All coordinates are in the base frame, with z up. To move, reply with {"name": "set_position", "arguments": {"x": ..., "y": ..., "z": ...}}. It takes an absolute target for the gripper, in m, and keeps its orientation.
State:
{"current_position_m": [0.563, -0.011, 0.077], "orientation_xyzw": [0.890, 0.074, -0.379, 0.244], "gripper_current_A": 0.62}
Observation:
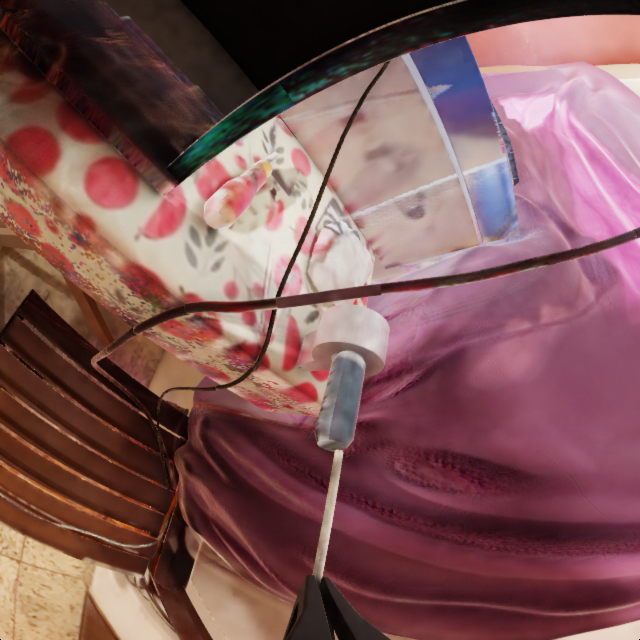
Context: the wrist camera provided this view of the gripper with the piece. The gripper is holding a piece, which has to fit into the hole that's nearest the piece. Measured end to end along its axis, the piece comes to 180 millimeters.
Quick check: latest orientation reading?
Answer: [0.890, 0.074, -0.379, 0.244]
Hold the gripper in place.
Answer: {"name": "set_position", "arguments": {"x": 0.563, "y": -0.011, "z": 0.077}}
